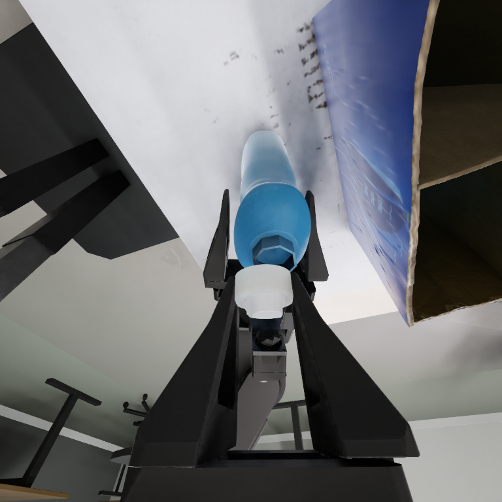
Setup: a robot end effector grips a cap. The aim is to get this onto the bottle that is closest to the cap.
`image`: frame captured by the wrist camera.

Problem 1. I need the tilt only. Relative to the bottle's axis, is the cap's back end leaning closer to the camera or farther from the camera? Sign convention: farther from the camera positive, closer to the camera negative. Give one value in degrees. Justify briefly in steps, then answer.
Leading end at [263, 277]
20 mm back along its center line: [264, 312]
If it were straight, that would be at [264, 306]
The difference has a component of 8.6 px farther from the camera
At about 1.24 px/mm, that's 8.6 / 1.24 = 6.9 mm
Its back end leans asin(6.9 / 20) = 20° that way, so its leading end points closer to the camera
=> +20

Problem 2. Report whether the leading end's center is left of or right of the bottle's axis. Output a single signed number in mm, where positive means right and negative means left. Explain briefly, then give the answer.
Leading end at [263, 277], bottle at [274, 263]
Gap along the axis ≈ 8.8 mm
Pushed straight on, it lands at [262, 267]
Its miss has a component of 12.7 px left
Scale that way ≈ 1.69 px/mm
Offset = 12.7 / 1.69 = 7.5 mm
=> -7.5

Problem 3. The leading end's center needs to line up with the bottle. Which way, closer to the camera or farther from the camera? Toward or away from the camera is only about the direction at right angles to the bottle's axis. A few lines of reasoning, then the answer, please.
Leading end at [263, 277], bottle at [274, 263]
Gap along the axis ≈ 8.8 mm
Pushed straight on, it lands at [262, 267]
Its miss has a component of 2.7 px farther from the camera
Scale that way ≈ 1.26 px/mm
Offset = 2.7 / 1.26 = 2.1 mm
=> Closer
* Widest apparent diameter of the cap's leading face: 56 px
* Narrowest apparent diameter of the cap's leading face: 24 px
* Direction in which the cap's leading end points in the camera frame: [-0.02, -0.85, 0.52]
